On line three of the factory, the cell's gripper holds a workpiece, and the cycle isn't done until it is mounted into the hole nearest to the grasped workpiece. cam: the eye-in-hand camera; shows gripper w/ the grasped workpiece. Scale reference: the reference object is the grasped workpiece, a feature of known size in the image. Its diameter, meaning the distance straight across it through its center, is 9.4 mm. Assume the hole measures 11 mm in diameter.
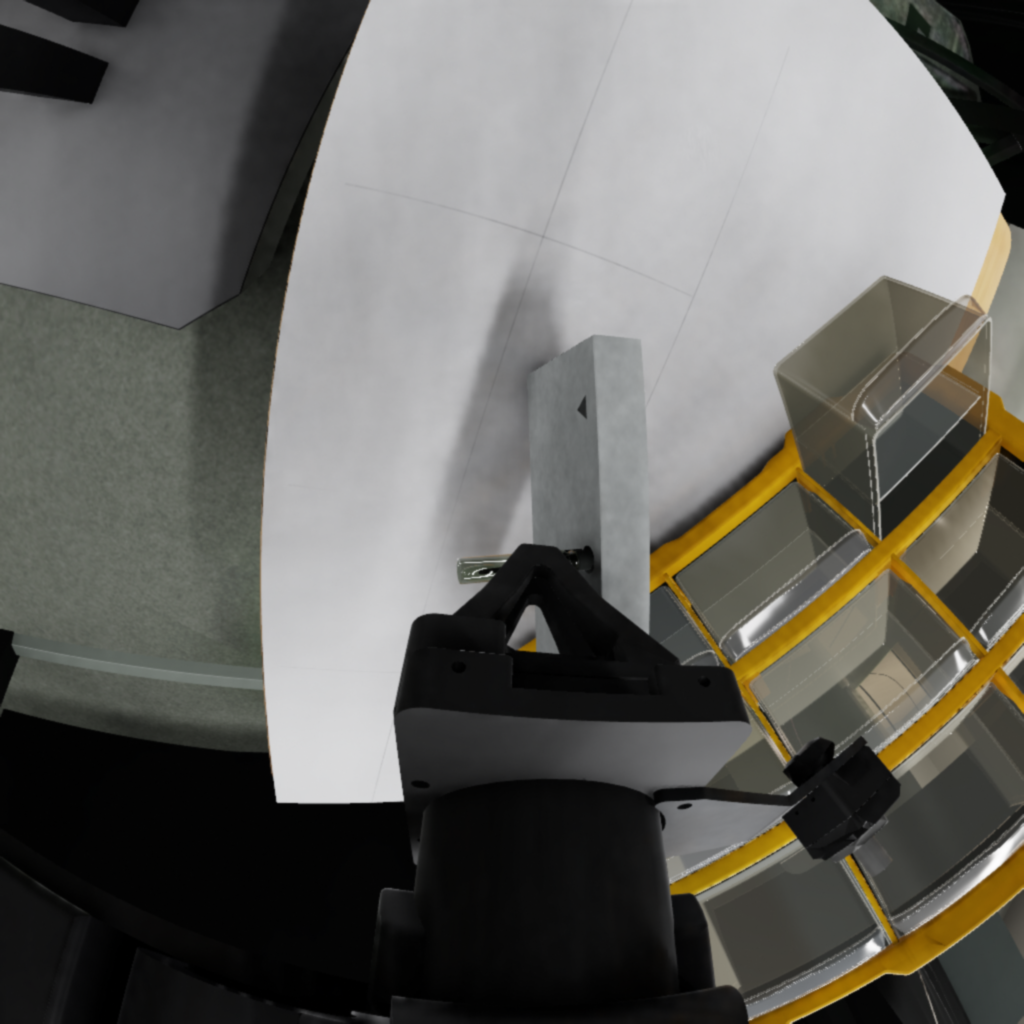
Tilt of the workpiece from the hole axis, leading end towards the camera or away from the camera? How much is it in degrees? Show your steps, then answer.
Leading end at [589, 559]
50 mm back along its center line: [459, 571]
If it were straight, that would be at [460, 570]
The difference has a component of 0.7 px away from the camera
At about 0.54 px/mm, that's 0.7 / 0.54 = 1.3 mm
Its tail end leans asin(1.3 / 50) = 1° that way, so its leading end points towards the camera
Final answer: towards, 1 degree

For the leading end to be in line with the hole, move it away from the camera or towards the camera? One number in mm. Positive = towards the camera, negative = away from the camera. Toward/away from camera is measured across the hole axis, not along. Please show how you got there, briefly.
Leading end at [589, 559], hole at [588, 559]
Gap along the axis ≈ 0.6 mm
Pushed straight in, it lands at [590, 559]
Its miss has a component of 2.7 px towards the camera
Scale that way ≈ 1.12 px/mm
Offset = 2.7 / 1.12 = 2.4 mm
Final answer: -2.4

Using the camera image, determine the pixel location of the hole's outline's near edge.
[594, 559]

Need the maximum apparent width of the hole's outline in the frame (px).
28 px

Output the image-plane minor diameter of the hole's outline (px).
12 px

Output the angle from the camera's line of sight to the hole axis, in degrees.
65 degrees
